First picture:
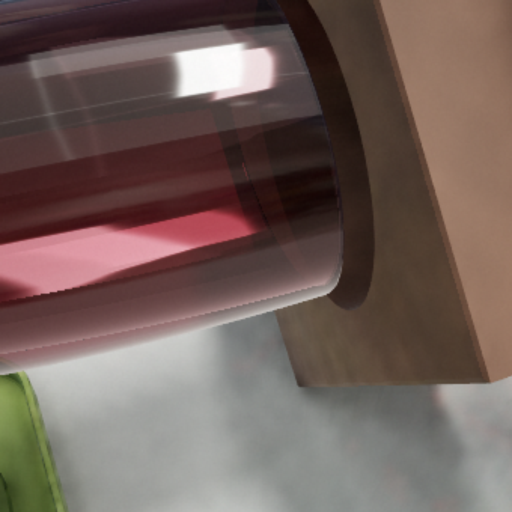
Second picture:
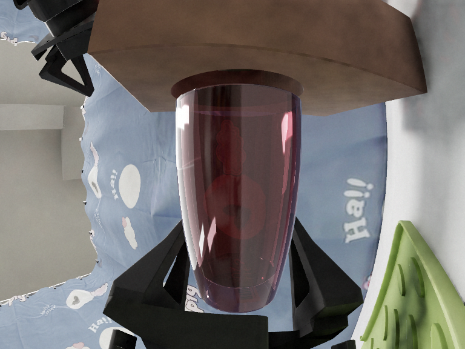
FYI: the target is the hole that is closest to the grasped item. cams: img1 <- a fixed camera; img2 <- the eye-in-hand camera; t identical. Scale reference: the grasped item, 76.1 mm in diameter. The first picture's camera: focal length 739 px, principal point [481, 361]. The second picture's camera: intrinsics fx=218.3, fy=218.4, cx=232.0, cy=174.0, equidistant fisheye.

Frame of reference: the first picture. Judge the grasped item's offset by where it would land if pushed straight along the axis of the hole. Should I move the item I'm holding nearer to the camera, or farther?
I should move it nearer.
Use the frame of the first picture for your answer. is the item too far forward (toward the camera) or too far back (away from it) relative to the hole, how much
too far back, 2.7 mm
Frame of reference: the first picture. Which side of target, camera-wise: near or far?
Far.
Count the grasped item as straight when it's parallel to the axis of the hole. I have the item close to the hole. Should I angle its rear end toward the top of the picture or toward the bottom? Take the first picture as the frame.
Top
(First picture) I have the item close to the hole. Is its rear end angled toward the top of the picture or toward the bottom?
Bottom
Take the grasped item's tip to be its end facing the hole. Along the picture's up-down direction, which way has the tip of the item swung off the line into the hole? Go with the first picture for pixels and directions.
Upward
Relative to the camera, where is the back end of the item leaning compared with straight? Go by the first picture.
Toward the camera
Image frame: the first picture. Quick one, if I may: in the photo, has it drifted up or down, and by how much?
Up, 4.0 mm
